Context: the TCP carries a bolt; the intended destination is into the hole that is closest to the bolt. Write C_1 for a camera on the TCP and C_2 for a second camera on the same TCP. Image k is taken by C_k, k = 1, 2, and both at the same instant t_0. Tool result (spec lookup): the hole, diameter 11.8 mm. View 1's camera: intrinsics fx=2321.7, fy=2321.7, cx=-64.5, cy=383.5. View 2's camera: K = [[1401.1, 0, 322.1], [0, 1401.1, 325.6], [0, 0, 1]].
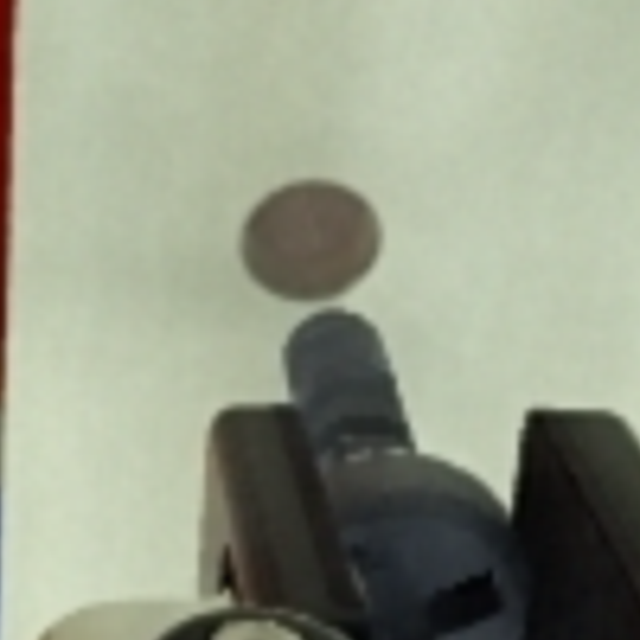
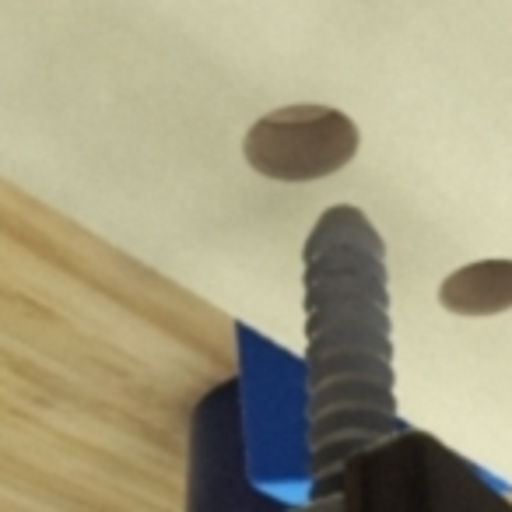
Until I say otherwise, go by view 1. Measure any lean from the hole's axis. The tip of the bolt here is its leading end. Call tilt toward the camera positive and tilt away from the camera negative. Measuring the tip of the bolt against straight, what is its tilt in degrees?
-7°
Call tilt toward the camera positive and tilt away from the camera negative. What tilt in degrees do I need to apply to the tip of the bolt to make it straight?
+7°
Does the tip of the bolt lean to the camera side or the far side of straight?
It leans to the far side, by 7°.
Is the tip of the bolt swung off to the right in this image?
No.
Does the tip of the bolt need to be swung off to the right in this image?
Yes.
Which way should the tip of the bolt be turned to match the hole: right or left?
Right
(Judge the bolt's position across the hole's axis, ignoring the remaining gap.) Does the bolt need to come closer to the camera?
Yes.
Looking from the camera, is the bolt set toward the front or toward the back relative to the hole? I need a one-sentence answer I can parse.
It is set toward the back.
